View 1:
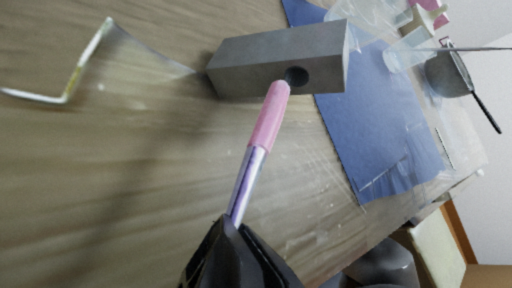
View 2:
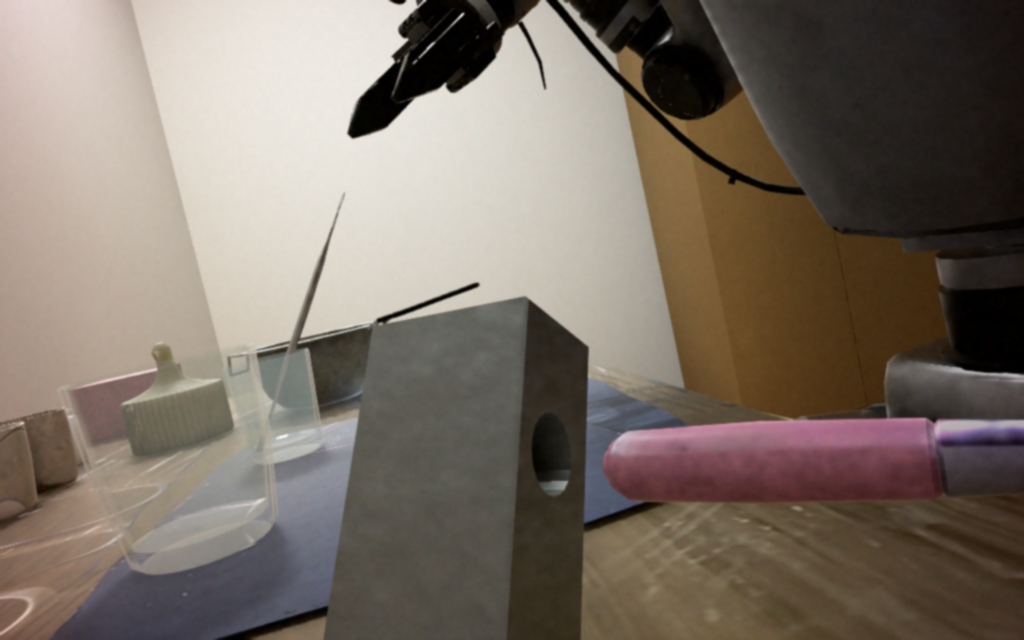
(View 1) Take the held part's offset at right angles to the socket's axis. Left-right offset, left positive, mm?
6.2 mm

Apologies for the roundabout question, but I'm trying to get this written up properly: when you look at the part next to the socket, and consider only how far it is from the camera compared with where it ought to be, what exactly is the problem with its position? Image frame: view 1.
It's too close to the camera
